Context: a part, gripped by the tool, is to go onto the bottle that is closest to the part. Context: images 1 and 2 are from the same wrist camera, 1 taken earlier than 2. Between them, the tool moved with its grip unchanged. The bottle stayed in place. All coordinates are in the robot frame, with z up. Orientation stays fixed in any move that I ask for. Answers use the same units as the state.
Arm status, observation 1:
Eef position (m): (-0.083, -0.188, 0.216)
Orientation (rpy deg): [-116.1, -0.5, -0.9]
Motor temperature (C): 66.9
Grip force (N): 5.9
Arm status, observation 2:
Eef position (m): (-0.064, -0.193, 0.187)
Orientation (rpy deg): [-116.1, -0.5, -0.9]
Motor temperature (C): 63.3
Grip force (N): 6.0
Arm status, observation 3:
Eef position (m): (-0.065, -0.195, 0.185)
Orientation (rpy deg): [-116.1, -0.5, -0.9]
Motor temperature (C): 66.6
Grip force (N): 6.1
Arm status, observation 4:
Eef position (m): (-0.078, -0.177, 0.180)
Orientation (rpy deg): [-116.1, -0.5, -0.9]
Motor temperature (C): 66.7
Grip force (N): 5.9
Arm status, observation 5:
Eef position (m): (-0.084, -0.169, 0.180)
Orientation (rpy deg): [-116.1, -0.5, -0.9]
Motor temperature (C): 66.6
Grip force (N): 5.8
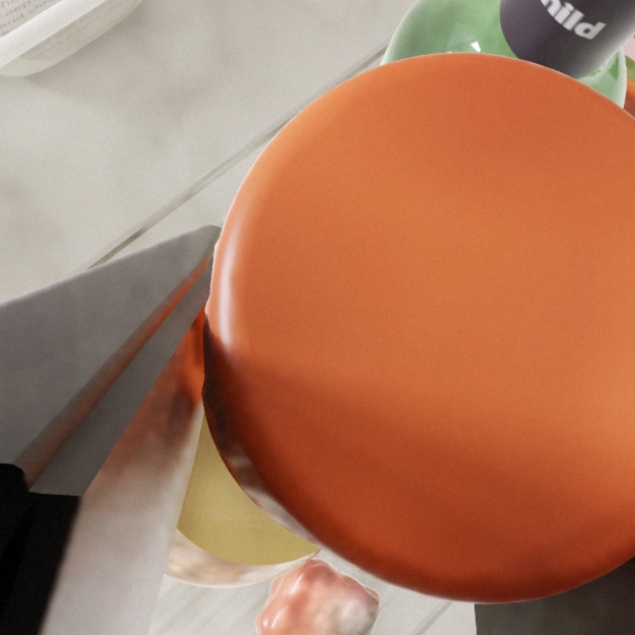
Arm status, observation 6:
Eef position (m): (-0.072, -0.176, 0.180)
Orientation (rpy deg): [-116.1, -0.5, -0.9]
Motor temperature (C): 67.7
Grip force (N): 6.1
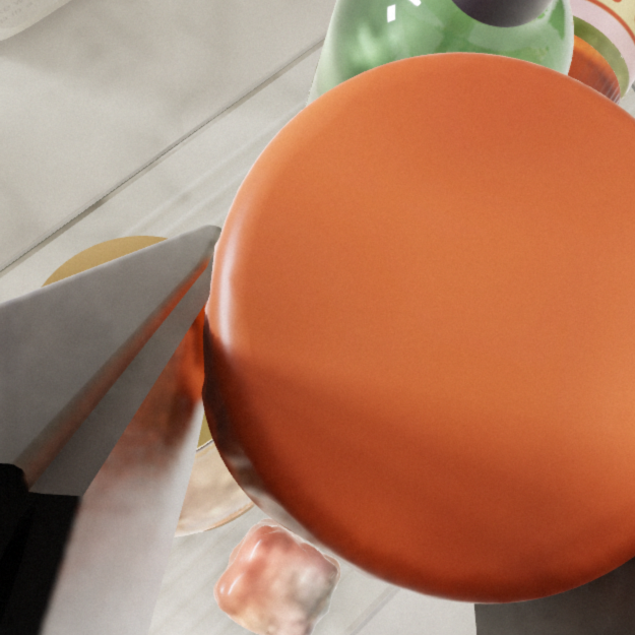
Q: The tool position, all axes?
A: (-0.072, -0.176, 0.180)
